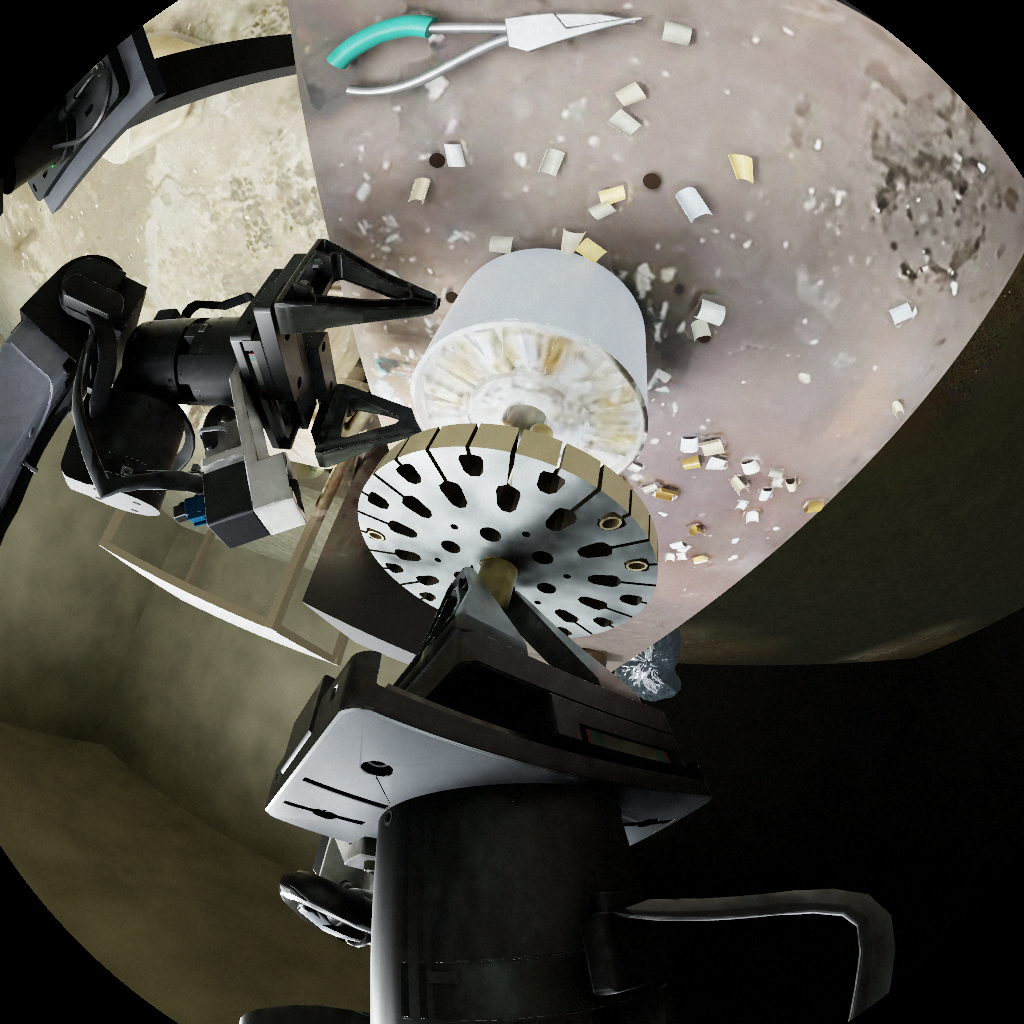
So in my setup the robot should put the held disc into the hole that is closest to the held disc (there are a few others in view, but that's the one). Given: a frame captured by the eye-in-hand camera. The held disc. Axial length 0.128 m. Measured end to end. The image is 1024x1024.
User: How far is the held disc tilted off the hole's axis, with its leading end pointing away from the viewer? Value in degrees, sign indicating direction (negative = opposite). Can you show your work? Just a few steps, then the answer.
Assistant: If it were straight, the held disc would be seen about 49° from end-on
It's seen about 39° from end-on
Its rear end leans 49 - 39 = 10° toward the viewer, so its leading end points away from the viewer
=> 10
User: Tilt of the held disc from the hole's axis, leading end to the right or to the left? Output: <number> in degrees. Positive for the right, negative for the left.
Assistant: 3
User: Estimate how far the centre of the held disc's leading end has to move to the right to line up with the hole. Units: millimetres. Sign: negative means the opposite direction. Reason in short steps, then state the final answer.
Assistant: Leading end at (541, 432), hole at (525, 421)
Gap along the axis ≈ 3.6 mm
Pushed straight in, it lands at (542, 428)
Its miss has a component of 18.0 px to the right
Scale that way ≈ 1.82 px/mm
Offset = 18.0 / 1.82 = 9.9 mm
=> -9.9
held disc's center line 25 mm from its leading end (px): (532, 462)
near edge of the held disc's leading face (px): (544, 423)
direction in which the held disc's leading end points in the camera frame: [0.24, -0.73, 0.64]
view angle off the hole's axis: 48 degrees
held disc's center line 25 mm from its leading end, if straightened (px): (533, 468)
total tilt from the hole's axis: 10 degrees
